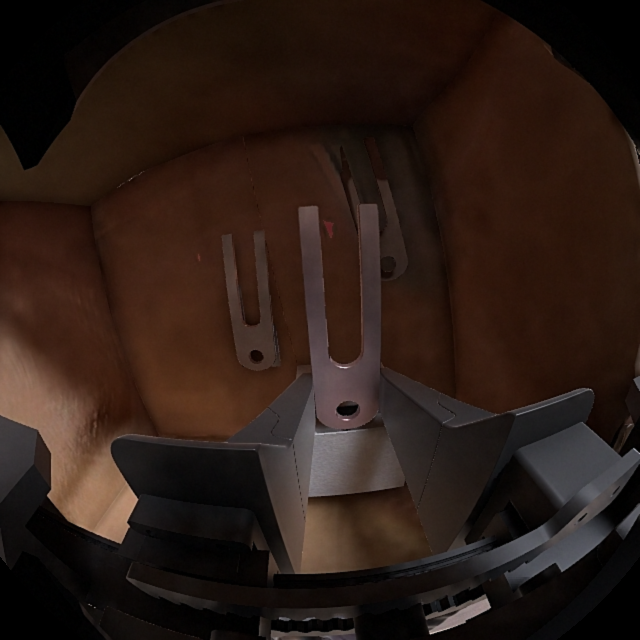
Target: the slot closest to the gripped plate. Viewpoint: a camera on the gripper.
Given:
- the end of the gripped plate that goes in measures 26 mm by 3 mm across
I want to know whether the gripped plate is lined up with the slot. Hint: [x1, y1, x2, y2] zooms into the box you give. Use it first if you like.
[180, 130, 560, 510]
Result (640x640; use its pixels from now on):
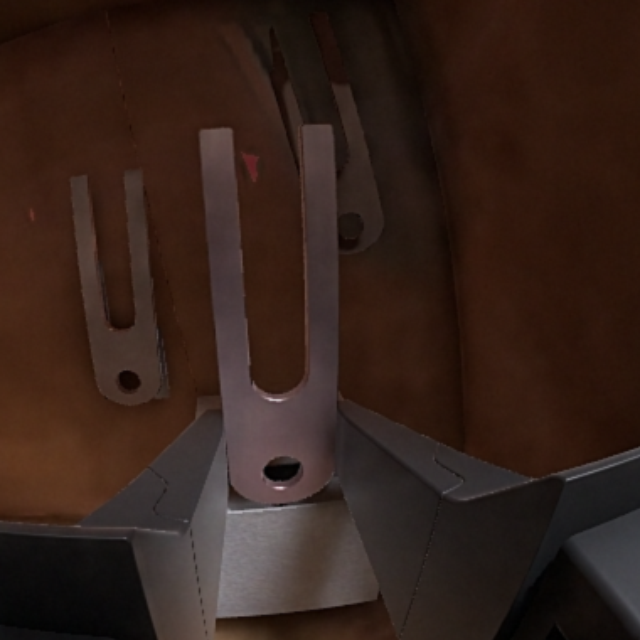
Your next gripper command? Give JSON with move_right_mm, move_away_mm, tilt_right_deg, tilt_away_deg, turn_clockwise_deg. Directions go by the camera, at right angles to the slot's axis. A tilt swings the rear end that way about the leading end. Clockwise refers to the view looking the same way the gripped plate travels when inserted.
{"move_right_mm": -1.9, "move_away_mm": 13.4, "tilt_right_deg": -1, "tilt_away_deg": 1, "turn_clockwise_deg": 1}
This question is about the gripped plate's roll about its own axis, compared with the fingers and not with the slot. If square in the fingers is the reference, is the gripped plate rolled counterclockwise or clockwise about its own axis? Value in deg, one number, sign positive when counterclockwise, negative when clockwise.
0
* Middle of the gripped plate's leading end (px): (282, 500)
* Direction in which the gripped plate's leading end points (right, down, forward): [0.07, 0.95, 0.29]
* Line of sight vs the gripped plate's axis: 50°
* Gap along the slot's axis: 1 mm
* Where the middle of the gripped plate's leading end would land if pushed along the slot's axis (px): (282, 503)
